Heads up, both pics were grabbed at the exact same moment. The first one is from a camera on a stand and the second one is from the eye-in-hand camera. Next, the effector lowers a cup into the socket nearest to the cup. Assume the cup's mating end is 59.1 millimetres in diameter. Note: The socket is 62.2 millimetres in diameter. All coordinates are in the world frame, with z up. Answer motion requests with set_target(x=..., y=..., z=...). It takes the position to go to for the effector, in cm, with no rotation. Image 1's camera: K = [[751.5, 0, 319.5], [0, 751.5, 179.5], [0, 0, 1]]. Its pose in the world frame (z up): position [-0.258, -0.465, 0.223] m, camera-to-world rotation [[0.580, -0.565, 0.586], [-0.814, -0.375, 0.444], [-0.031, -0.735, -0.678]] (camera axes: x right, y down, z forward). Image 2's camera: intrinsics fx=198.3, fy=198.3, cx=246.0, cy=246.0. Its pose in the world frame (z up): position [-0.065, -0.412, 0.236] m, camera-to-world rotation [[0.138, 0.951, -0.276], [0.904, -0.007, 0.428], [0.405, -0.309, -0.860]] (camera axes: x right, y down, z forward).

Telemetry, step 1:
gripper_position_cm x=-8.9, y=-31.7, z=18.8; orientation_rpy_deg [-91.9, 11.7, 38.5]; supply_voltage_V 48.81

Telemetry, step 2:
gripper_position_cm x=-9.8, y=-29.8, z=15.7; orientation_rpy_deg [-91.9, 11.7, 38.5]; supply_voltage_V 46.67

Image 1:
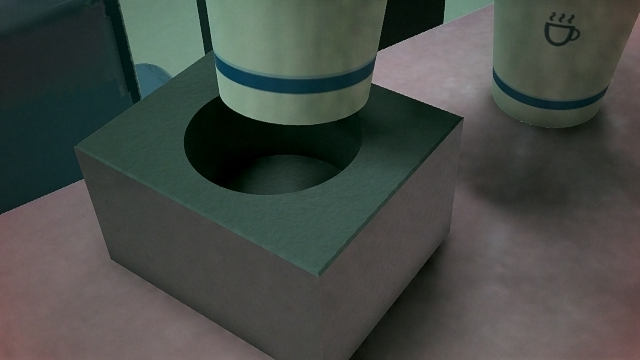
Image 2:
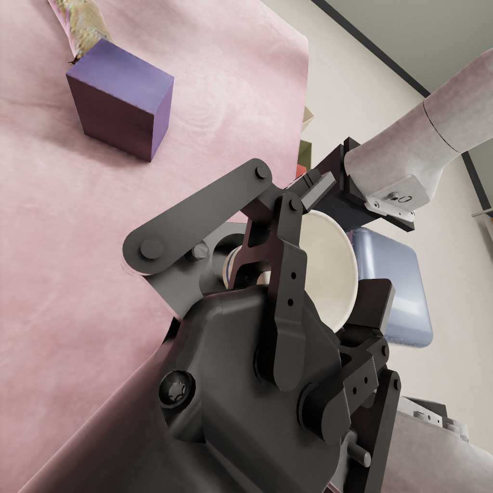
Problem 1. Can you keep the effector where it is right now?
set_target(x=-9.8, y=-29.8, z=15.7)
